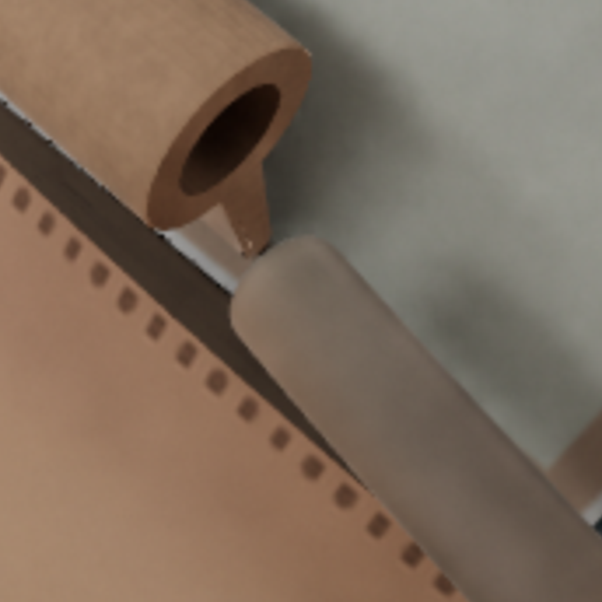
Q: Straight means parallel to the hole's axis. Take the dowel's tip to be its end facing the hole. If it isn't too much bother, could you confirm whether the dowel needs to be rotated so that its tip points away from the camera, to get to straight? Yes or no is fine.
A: No
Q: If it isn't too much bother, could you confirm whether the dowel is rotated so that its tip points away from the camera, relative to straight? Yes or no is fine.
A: Yes
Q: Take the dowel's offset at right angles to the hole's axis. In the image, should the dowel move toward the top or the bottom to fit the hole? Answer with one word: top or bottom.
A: top
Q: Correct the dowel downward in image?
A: No
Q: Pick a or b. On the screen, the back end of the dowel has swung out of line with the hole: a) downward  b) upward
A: a
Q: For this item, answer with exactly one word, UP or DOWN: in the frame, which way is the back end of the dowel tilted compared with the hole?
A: DOWN
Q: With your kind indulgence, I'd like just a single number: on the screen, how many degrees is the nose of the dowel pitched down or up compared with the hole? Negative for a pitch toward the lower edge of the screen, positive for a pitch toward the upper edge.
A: +6°
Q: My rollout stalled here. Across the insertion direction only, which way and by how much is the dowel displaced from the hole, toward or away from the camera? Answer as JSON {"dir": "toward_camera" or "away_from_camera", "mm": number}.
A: {"dir": "toward_camera", "mm": 4}
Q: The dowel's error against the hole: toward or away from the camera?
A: Toward
